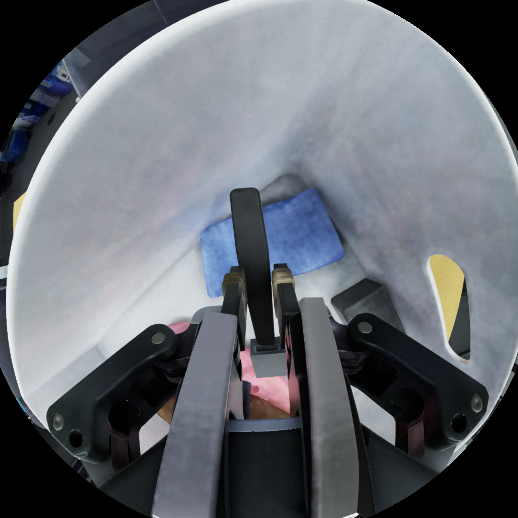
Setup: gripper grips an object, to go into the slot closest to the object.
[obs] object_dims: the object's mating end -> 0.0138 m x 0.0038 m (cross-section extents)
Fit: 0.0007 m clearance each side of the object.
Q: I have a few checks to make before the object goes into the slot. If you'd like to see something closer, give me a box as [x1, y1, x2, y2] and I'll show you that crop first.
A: [200, 270, 300, 370]
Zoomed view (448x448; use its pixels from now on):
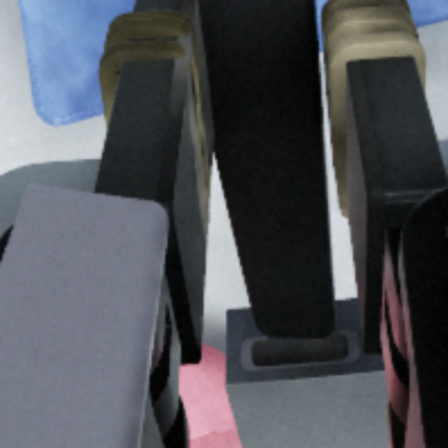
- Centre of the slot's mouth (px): [299, 350]
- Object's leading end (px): [298, 331]
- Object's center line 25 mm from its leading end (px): [283, 229]
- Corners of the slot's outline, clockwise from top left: [251, 341], [346, 332], [349, 359], [251, 367]
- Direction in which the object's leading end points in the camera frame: [0.11, 0.87, 0.48]
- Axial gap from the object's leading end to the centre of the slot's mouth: 1.7 mm
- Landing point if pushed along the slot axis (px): [298, 337]
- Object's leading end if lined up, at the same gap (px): [298, 344]
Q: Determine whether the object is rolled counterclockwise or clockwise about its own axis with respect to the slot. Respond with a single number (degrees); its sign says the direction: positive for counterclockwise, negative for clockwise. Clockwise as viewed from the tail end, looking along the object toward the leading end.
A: -7
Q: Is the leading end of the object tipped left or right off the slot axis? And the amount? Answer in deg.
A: 0°
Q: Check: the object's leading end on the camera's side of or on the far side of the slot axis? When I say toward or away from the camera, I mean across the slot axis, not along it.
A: Far side
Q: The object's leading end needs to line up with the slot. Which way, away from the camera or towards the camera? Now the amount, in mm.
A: 2.5 mm towards
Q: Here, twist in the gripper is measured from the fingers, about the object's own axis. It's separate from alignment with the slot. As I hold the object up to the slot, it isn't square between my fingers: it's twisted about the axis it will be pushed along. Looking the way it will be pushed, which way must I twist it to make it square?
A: Counterclockwise
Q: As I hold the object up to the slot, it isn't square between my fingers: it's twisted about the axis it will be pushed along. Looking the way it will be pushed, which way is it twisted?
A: Clockwise
